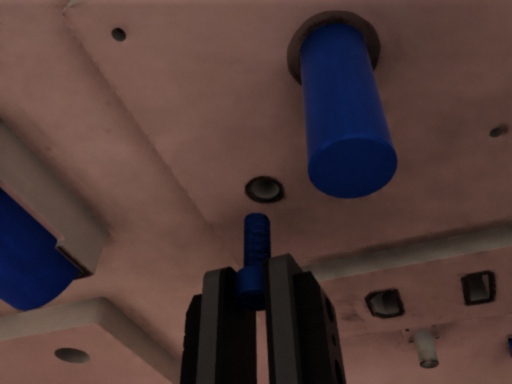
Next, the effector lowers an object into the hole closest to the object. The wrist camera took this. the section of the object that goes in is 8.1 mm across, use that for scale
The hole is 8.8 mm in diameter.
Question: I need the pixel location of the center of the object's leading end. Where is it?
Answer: (257,220)
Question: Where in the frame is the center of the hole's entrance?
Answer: (265,190)
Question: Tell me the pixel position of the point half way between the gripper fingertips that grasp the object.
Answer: (259,298)
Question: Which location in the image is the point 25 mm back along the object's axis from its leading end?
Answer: (257,291)
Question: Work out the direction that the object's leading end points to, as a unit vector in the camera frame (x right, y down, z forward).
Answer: [0.00, -0.75, 0.66]
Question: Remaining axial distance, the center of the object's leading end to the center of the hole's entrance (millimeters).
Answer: 6.8 mm
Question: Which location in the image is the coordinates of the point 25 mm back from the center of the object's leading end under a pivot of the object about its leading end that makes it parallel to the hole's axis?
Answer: (254,288)
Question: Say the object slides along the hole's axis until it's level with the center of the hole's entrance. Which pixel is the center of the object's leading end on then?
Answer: (257,204)
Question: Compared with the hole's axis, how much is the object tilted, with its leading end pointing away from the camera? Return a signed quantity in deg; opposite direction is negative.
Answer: -3
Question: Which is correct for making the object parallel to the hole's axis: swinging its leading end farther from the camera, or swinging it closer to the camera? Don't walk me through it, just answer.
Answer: Farther
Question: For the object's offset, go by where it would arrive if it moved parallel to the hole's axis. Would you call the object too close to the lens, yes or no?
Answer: No
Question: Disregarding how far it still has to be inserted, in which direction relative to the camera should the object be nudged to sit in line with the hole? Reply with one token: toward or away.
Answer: toward
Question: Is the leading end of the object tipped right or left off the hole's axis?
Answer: Left
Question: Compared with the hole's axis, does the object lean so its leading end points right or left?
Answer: Left
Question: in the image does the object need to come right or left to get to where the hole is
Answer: right
